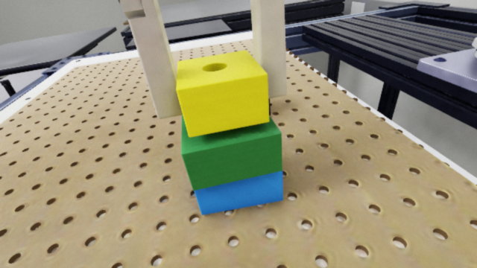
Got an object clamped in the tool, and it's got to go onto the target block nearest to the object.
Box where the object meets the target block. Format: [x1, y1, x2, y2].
[140, 20, 330, 210]
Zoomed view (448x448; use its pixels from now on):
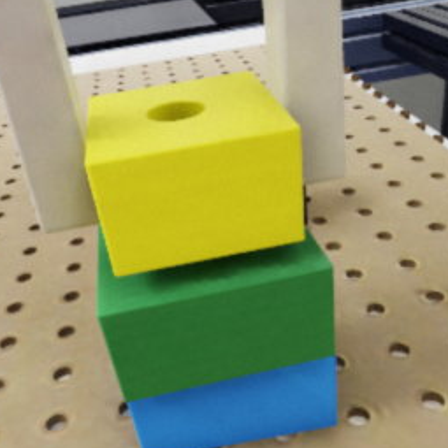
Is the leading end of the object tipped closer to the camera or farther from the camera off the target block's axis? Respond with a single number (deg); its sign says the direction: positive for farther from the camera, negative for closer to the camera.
0
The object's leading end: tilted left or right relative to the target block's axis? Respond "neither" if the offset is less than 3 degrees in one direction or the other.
neither
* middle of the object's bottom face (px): (197, 211)
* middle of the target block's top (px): (199, 231)
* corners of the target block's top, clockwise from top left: (97, 204), (274, 171), (334, 267), (94, 316)
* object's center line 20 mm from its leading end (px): (187, 146)
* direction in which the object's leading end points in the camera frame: [0.10, 0.82, 0.56]
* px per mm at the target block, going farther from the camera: 1.7
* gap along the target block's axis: 7 mm
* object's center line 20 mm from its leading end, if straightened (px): (186, 146)
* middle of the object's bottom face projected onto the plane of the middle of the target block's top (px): (201, 231)
